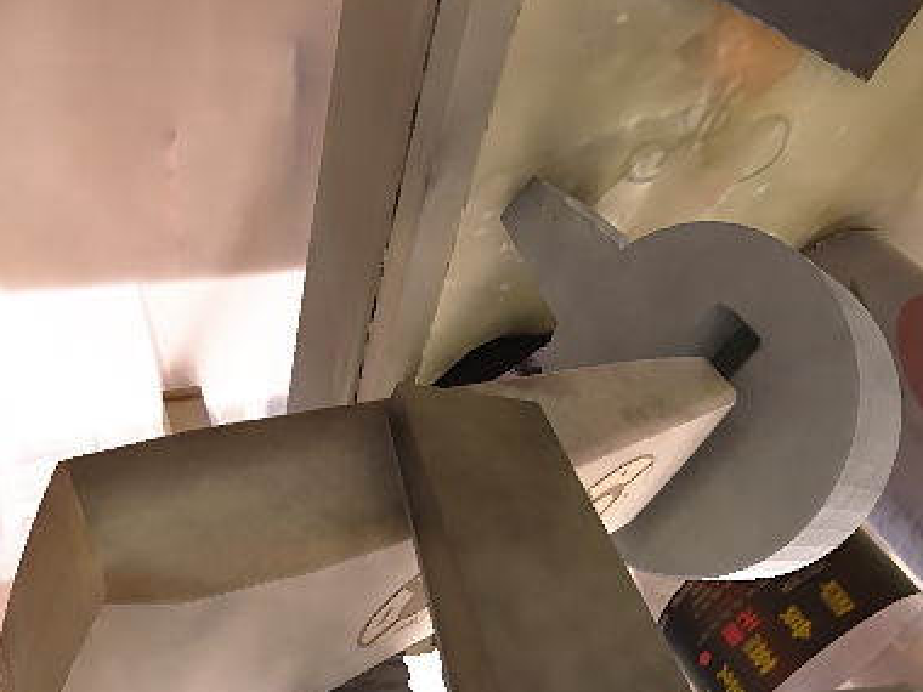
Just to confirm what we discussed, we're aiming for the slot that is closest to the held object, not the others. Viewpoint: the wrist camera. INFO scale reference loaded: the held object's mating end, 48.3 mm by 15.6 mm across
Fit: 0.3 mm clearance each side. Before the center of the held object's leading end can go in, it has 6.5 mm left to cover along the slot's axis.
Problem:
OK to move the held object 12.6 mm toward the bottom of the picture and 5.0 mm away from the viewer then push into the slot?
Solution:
No. That move goes the wrong way. Swing the held object's rear end 17 degrees toward the top of the picture, pivoting on its leading end. Move the held object 12.6 mm toward the top of the picture and 5.0 mm away from the viewer. Then guide it straight in.

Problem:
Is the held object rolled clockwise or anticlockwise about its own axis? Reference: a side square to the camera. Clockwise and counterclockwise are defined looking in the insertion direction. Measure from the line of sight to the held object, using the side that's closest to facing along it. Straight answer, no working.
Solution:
anticlockwise

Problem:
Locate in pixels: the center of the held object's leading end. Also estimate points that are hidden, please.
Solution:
(666,442)

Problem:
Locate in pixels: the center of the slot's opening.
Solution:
(675,390)

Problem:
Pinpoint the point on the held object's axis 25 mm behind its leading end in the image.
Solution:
(603,464)

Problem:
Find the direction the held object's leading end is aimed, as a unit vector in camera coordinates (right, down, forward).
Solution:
[0.66, -0.05, 0.75]

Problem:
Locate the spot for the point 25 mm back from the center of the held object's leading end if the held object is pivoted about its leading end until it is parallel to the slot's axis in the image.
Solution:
(606,429)

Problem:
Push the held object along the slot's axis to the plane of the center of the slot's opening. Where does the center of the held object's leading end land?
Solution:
(679,445)

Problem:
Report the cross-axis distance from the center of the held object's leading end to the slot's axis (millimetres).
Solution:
13.6
